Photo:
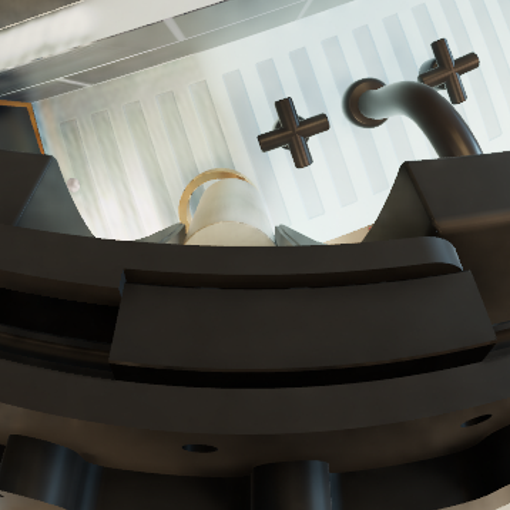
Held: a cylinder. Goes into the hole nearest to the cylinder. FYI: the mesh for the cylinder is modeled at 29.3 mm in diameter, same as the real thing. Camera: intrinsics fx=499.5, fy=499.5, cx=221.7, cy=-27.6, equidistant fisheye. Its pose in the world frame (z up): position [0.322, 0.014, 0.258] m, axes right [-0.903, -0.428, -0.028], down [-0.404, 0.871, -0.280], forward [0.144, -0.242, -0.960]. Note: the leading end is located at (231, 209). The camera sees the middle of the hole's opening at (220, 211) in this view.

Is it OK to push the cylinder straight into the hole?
Not yet. Move the cylinder 0.005 m left and 0.004 m toward the bottom of the picture. Then guide it straight in.
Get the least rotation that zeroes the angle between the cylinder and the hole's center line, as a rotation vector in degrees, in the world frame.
[1, 1, 0]
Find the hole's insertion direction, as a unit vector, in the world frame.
[0.00, 0.00, -1.00]
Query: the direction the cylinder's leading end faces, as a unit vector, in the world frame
[0.01, -0.01, -1.00]
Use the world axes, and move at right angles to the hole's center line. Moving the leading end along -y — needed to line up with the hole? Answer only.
No
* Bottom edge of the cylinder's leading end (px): (231, 240)
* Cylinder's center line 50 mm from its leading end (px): (230, 237)
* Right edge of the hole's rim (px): (254, 211)
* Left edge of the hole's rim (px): (186, 211)
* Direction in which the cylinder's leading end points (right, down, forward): [0.02, 0.27, 0.96]
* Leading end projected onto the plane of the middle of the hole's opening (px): (231, 203)
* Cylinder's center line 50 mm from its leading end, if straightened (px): (230, 235)
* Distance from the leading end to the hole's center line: 0.007 m
